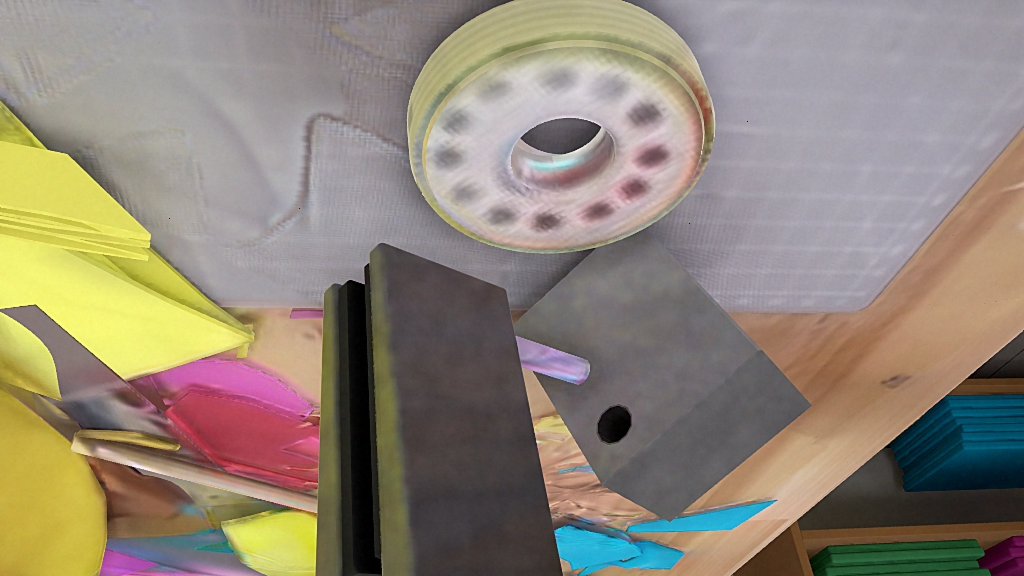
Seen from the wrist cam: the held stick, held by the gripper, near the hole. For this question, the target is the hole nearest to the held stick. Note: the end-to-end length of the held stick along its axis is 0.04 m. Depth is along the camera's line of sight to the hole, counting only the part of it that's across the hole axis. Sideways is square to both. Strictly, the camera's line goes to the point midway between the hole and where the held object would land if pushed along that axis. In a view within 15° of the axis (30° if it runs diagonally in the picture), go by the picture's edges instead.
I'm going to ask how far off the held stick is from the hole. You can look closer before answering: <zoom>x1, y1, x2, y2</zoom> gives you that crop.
<zoom>430, 260, 650, 480</zoom>
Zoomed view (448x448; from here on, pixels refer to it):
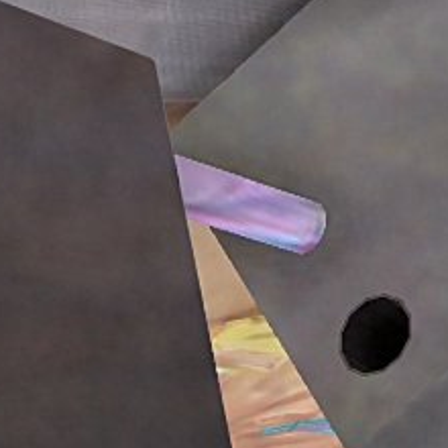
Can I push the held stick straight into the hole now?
No. Tilt the held stick's back end 12° toward the top of the picture and 5° nearer to the camera, pivoting on its leading end. Shift the held stick 5.3 mm toward the bottom of the picture and 11.1 mm nearer to the camera. Then guide it straight in.
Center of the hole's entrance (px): (374, 334)
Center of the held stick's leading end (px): (307, 227)
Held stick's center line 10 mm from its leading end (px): (243, 206)
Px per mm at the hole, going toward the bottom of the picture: 9.4
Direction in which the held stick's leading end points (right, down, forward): [0.73, 0.29, 0.62]
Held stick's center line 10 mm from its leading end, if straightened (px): (258, 192)
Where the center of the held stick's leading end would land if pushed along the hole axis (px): (333, 246)
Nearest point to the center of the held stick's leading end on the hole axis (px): (348, 316)
